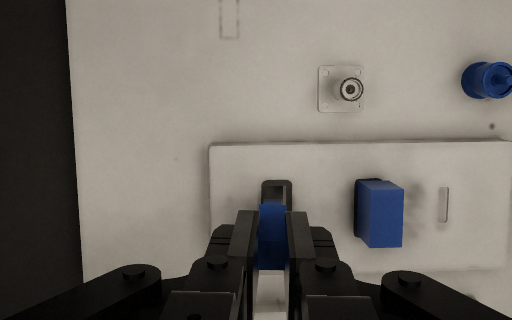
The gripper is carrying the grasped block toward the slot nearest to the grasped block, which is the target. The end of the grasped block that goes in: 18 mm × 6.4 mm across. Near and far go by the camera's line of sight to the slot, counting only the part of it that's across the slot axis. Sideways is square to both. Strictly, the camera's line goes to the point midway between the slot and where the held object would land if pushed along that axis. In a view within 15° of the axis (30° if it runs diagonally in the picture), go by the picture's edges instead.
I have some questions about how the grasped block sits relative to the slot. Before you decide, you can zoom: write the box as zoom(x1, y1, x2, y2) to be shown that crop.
zoom(200, 140, 310, 250)
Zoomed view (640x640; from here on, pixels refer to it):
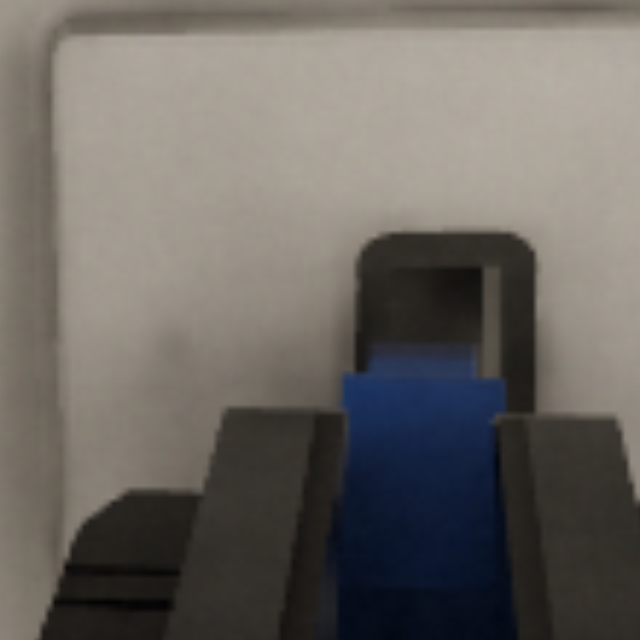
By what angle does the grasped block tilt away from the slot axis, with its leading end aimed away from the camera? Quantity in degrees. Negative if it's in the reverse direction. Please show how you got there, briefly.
Leading end at x=420, y=481
20 mm back along its center line: x=417, y=618
If it were straight, that would be at x=456, y=582
The difference has a component of 20.9 px away from the camera
At about 17.56 px/mm, that's 20.9 / 17.56 = 1.2 mm
Its rear end leans asin(1.2 / 20) = 3° that way, so its leading end points towards the camera
Answer: -3
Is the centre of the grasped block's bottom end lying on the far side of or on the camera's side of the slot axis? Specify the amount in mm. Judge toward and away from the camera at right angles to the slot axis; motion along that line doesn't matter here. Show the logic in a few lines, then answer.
Leading end at x=420, y=481, slot at x=446, y=411
Gap along the axis ≈ 9.6 mm
Pushed straight in, it lands at x=405, y=440
Its miss has a component of 11.8 px away from the camera
Scale that way ≈ 14.94 px/mm
Offset = 11.8 / 14.94 = 0.8 mm
Answer: Far side, 0.8 mm
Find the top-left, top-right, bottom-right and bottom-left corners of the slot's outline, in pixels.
x=388, y=266, x=504, y=263, x=503, y=554, x=389, y=557
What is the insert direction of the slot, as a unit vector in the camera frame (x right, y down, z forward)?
[-0.07, -0.15, 0.99]
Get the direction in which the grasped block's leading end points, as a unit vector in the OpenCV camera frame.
[0.04, -0.25, 0.97]
